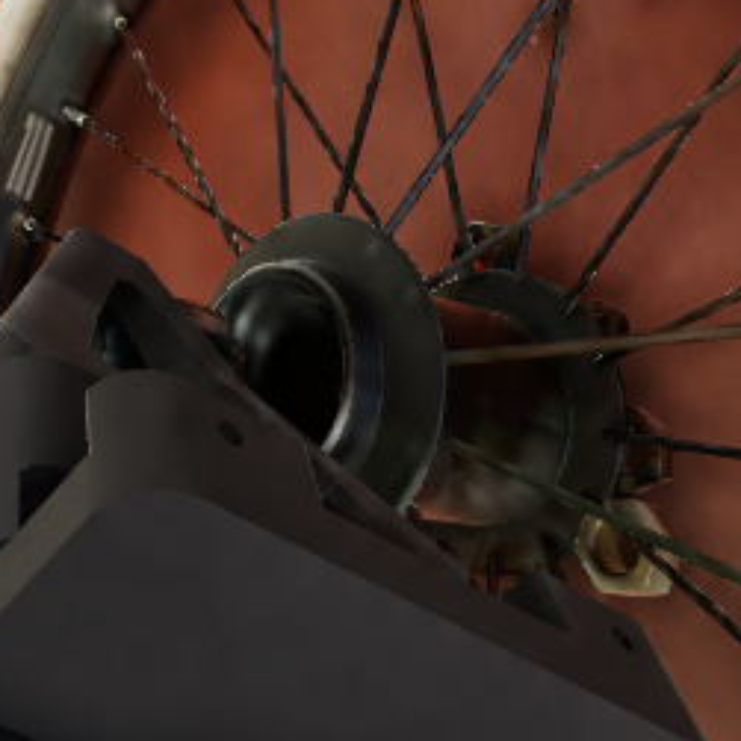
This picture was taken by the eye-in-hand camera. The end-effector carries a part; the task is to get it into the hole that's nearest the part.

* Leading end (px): (198, 372)
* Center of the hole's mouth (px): (264, 374)
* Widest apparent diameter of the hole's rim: 209 px
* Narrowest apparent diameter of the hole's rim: 143 px
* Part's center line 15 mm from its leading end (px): (137, 360)
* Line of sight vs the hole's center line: 47°
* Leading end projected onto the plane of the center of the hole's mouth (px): (210, 374)
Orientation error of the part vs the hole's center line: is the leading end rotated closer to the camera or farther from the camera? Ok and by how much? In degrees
6° farther
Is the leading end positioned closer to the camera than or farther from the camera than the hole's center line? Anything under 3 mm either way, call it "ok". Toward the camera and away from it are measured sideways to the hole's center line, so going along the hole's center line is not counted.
Farther
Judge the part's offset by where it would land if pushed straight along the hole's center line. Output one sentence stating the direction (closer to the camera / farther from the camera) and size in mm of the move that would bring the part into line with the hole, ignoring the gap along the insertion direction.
Move it 13 mm closer to the camera.
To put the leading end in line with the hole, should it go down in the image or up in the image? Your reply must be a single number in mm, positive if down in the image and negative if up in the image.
-2
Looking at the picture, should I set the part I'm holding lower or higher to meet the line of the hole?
higher
